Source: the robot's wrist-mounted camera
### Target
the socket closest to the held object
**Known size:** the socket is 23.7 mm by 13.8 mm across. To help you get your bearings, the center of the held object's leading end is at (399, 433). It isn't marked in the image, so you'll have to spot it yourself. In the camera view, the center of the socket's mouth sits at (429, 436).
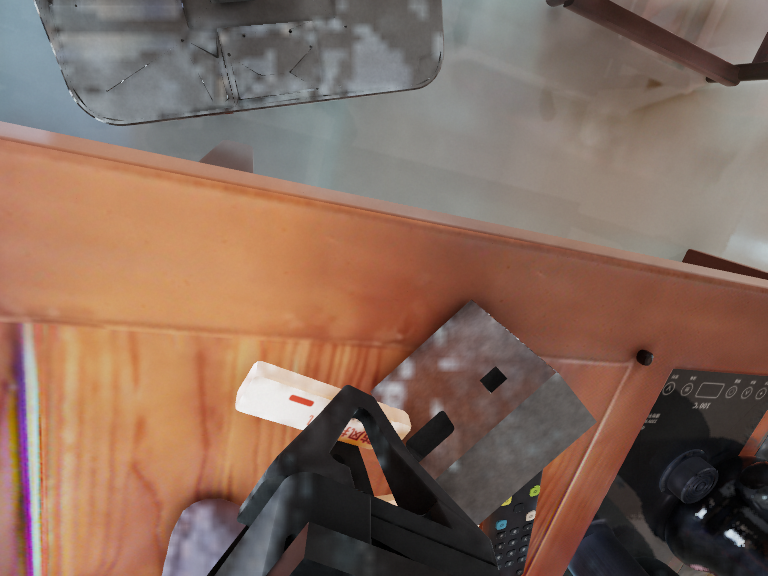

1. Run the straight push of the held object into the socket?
Not yet. Swing the held object's back end 16.6° toward the top of the picture and 7.8° nearer to the camera, pivoting on its leading end. Twist it 8.9° anticlockwise, as seen from its back end. Move the held object 7.0 mm toward the top of the picture and 10.1 mm nearer to the camera. Then push it straight in.
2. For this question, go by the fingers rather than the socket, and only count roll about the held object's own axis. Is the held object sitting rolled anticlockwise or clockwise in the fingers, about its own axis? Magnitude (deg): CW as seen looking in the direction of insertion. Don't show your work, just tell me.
Clockwise, 0.1°
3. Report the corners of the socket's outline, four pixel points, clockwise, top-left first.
(404, 443), (442, 408), (456, 429), (414, 466)
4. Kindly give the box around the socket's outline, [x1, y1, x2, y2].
[404, 408, 456, 466]
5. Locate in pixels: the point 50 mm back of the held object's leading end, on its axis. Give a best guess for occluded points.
(298, 401)
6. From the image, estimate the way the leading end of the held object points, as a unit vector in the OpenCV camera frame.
[0.83, 0.40, 0.39]
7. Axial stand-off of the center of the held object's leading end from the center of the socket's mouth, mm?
5.6 mm
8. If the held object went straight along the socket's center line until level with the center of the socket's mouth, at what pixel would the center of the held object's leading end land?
(407, 439)
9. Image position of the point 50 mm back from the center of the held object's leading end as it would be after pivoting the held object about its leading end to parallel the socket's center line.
(323, 374)
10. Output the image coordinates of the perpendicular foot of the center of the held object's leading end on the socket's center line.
(421, 430)
